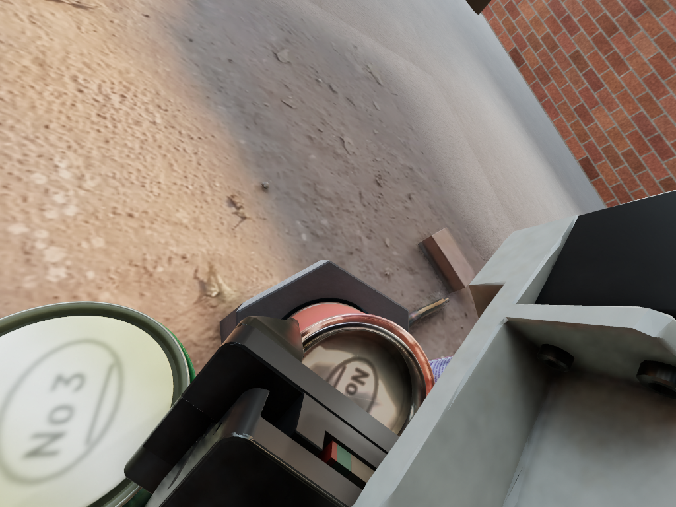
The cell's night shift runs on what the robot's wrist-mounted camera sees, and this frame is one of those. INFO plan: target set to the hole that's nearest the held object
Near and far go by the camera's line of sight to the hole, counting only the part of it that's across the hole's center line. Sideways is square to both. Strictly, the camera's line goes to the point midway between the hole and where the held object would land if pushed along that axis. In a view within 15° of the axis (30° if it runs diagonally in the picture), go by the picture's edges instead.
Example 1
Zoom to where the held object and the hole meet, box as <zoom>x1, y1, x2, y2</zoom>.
<zoom>210, 270, 430, 490</zoom>
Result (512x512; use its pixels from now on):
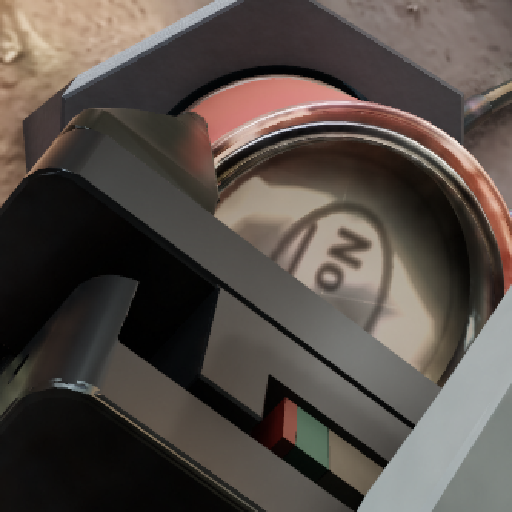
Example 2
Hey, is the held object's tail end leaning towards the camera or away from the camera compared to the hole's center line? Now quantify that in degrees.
3 deg towards
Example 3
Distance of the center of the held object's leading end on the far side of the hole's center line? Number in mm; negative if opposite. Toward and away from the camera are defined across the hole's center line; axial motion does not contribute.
-0.5
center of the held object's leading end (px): [273, 218]
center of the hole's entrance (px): [272, 214]
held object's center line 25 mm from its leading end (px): [289, 248]
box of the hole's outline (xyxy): [119, 65, 411, 366]
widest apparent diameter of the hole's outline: 310 px
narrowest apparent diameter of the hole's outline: 282 px
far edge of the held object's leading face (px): [335, 347]
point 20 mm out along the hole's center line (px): [285, 241]
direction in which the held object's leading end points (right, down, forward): [-0.19, 0.08, 0.98]
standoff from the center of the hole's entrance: 4.3 mm
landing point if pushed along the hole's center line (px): [271, 213]
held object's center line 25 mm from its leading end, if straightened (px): [290, 254]
